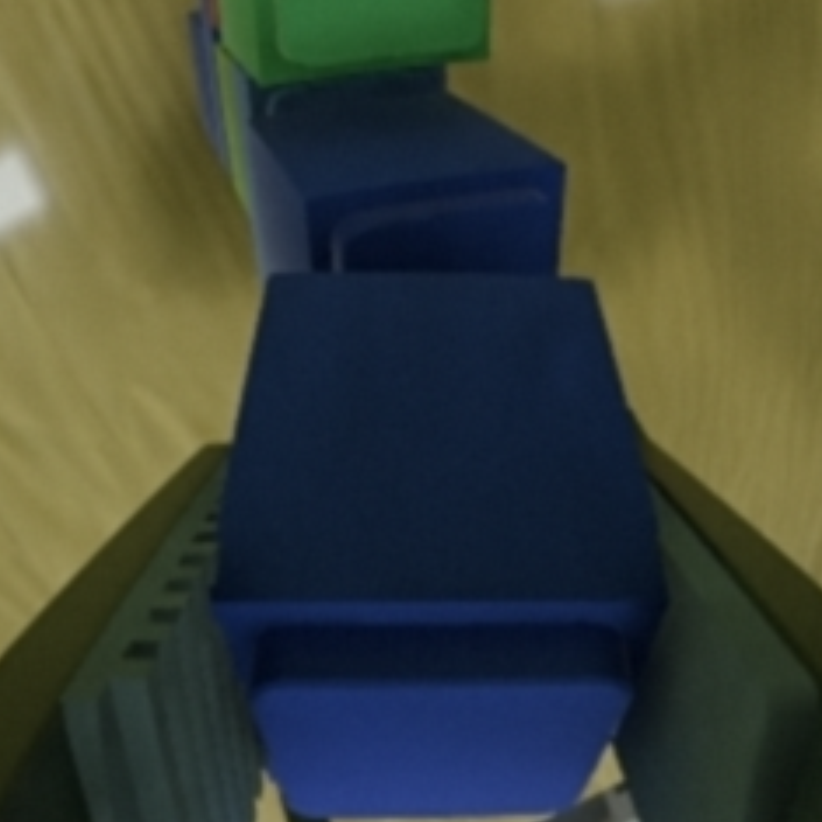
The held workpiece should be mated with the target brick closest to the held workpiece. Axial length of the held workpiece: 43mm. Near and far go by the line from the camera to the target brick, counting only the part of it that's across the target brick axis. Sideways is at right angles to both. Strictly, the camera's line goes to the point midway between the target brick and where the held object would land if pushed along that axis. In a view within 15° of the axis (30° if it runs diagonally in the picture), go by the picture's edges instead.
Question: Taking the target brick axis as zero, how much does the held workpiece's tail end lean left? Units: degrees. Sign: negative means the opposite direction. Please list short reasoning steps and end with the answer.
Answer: Leading end at x=426, y=392
30 mm back along its center line: x=432, y=623
If it were straight, that would be at x=548, y=579
The difference has a component of 119.3 px left
At about 11.5 px/mm, that's 119.3 / 11.5 = 10.4 mm
Its tail end leans asin(10.4 / 30) = 20° that way, so its leading end points right
So: 20
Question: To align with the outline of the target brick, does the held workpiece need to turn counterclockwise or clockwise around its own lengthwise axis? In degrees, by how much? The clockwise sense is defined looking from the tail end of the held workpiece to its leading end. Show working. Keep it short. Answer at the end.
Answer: Across its leading end, its midline runs from x=281, y=393 to x=570, y=395
Matched to the target brick, that would run from x=282, y=395 to x=570, y=392
So it's rolled about 2° clockwise
So: Counterclockwise, 2 degrees
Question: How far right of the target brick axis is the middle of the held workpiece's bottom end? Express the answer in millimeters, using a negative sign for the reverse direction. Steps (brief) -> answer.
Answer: Leading end at x=426, y=392, target brick at x=457, y=315
Gap along the axis ≈ 9.5 mm
Pushed straight on, it lands at x=399, y=350
Its miss has a component of 68.0 px left
Scale that way ≈ 8.43 px/mm
Offset = 68.0 / 8.43 = 8.1 mm
So: -8.1
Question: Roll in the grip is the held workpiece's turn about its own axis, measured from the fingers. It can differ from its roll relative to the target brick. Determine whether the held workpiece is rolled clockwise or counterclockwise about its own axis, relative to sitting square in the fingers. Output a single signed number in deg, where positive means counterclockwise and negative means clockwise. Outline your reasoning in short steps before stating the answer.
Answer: Across its leading end, its midline runs from x=281, y=393 to x=570, y=395
Square in the fingers, that would run from x=282, y=395 to x=570, y=393
So it's rolled about 1° clockwise
So: -1
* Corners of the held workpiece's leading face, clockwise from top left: x=267, y=272, x=594, y=277, x=550, y=490, x=294, y=489
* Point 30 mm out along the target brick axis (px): x=577, y=464
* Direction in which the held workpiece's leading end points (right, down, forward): [-0.05, -0.82, 0.58]
